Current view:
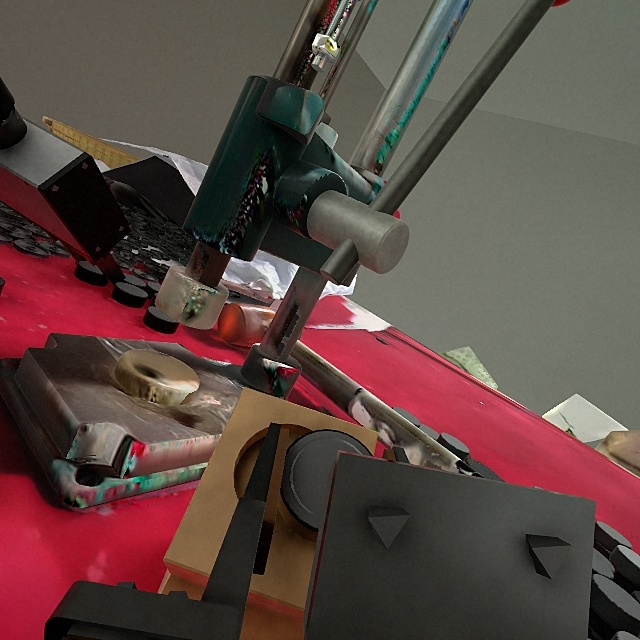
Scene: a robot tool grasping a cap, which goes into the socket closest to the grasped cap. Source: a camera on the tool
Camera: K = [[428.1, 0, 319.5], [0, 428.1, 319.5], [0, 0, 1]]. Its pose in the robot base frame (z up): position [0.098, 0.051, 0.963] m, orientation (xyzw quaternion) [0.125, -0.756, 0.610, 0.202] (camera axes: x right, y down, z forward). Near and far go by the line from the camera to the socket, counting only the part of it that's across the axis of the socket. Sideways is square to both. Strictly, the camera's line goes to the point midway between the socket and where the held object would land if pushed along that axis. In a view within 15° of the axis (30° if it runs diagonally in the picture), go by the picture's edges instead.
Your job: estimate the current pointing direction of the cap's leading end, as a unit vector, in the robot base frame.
[-0.25, -0.60, -0.76]
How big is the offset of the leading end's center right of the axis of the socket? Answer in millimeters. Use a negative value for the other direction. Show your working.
Leading end at [323, 491], socket at [287, 473]
Gap along the axis ≈ 1.2 mm
Pushed straight in, it lands at [323, 492]
Its miss has a component of 40.1 px right
Scale that way ≈ 2.82 px/mm
Offset = 40.1 / 2.82 = 14.2 mm
Answer: 14.2
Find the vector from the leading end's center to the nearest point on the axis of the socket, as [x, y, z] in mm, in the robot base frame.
[13.6, -4.2, -0.9]
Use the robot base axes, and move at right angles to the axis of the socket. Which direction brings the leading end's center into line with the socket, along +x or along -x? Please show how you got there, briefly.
Move right ≈ -14.3 mm, along [-0.96, 0.26, 0.09]
Move farther from the camera ≈ 0.7 mm, along [-0.14, -0.75, 0.65]
x: -14.3 × -0.96 + 0.7 × -0.14 = 13.6 mm
Answer: +x
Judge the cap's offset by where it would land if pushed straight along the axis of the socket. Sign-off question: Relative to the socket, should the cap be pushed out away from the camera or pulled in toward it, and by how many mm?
Out away from the camera, 0.7 mm
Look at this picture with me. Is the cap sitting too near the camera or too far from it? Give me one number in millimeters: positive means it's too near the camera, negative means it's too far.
+0.7 mm
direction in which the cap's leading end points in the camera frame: [-0.16, 0.64, 0.75]
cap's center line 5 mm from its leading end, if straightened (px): [326, 487]
